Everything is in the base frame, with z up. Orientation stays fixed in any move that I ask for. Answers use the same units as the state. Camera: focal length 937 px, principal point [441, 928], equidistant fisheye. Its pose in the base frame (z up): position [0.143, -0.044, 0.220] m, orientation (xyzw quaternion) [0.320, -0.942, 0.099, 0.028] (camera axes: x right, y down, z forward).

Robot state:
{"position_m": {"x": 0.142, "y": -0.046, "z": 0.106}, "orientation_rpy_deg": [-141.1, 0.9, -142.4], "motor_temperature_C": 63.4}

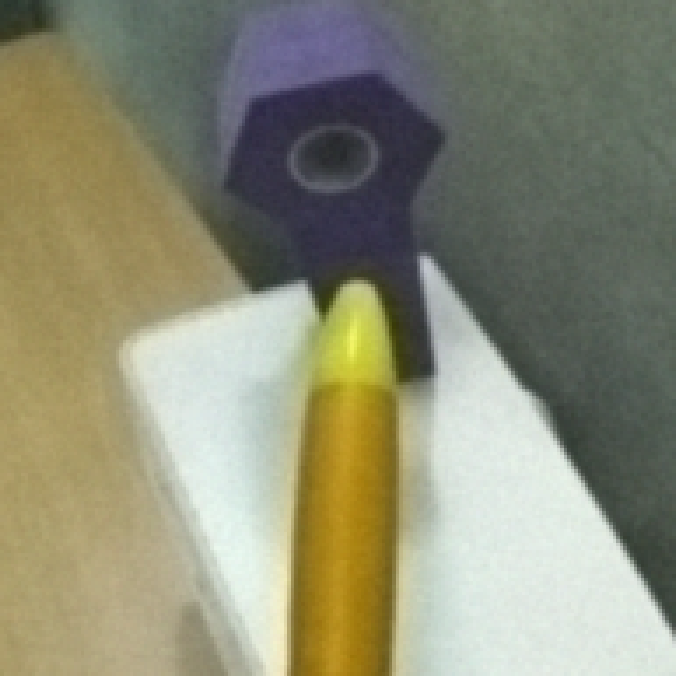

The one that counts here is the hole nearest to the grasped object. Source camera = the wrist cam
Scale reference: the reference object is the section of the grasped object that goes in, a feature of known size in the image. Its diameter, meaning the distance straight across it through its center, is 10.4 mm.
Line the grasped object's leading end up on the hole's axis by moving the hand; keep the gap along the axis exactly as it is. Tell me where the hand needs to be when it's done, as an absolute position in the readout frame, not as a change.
{"x": 0.142, "y": -0.046, "z": 0.106}
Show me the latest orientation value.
[-141.1, 0.9, -142.4]
